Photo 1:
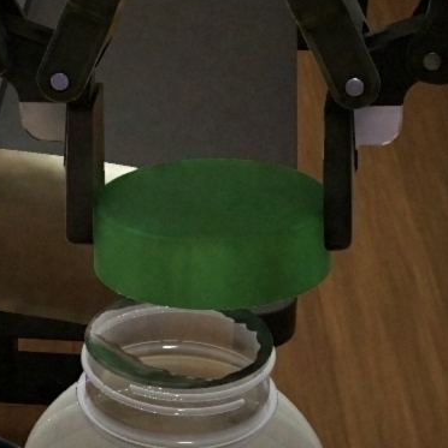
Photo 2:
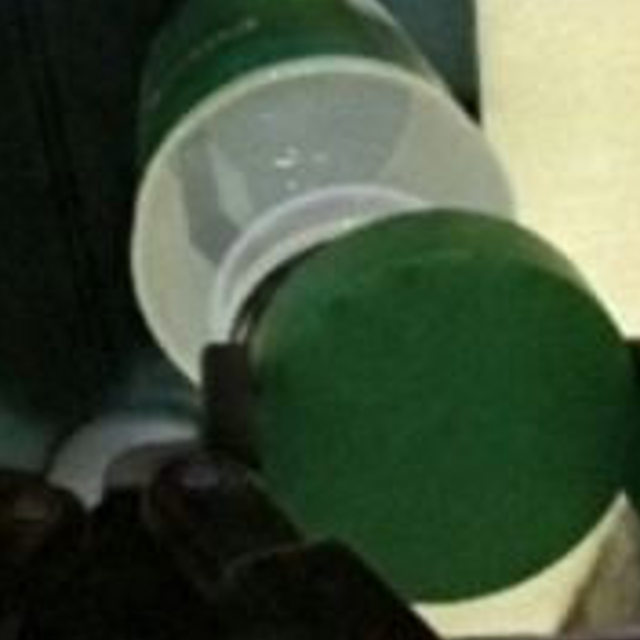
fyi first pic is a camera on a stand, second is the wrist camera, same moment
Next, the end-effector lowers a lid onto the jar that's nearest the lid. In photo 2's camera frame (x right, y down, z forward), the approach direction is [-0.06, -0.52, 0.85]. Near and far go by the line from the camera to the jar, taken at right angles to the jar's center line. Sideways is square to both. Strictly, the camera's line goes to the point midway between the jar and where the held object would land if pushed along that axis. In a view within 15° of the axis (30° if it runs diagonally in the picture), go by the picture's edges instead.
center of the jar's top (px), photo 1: x=178, y=336
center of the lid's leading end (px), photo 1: x=212, y=263
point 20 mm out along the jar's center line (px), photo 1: x=180, y=268
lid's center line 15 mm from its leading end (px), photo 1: x=211, y=208
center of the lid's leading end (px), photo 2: x=431, y=389
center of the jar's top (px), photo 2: x=362, y=360
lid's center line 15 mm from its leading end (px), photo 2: x=448, y=435
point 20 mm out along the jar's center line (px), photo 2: x=383, y=427
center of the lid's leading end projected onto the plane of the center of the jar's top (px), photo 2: x=407, y=329
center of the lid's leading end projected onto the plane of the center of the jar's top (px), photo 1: x=210, y=326
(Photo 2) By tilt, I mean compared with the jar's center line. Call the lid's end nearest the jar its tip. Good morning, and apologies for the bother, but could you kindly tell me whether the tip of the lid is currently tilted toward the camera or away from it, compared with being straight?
Away
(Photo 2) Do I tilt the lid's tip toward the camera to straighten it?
Yes.
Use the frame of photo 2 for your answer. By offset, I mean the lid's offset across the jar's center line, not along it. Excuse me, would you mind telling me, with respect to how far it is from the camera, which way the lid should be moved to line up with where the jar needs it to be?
Farther from the camera
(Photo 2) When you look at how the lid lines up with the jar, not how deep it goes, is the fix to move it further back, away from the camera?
Yes
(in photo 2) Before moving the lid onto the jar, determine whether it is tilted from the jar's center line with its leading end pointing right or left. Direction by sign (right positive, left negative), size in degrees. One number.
1
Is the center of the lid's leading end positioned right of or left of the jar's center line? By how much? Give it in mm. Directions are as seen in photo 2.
right, 9 mm
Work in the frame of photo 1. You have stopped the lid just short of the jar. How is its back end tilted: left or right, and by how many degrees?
Left, 3°
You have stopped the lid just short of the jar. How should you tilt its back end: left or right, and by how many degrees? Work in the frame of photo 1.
Right, 3°
